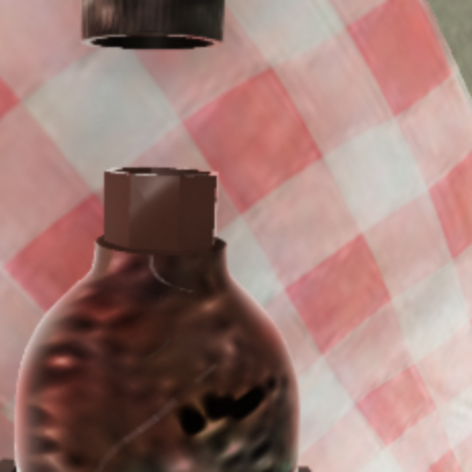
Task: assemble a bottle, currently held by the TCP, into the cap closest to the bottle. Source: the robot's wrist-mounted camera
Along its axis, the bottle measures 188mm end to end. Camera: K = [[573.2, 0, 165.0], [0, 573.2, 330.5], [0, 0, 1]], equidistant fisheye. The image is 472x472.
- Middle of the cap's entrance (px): (152, 42)
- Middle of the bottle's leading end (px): (162, 170)
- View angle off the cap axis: 83°
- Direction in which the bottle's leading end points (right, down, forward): [0.03, -0.94, -0.34]
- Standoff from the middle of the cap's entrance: 26 mm
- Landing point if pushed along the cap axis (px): (165, 40)
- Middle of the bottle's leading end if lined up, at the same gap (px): (150, 168)

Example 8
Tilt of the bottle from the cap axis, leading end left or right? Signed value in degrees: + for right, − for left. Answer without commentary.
1

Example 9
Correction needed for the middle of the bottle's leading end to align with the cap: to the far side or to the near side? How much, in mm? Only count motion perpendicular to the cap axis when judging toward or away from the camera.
Unclear from this view: somewhere between 2 mm to the near side and 13 mm to the far side. I'd look again from closer, or from another side.

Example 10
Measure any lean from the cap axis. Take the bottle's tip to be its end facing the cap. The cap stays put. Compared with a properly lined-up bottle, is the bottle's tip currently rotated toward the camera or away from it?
The tip is rotated 2° away from the camera.

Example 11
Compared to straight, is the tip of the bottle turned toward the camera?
No
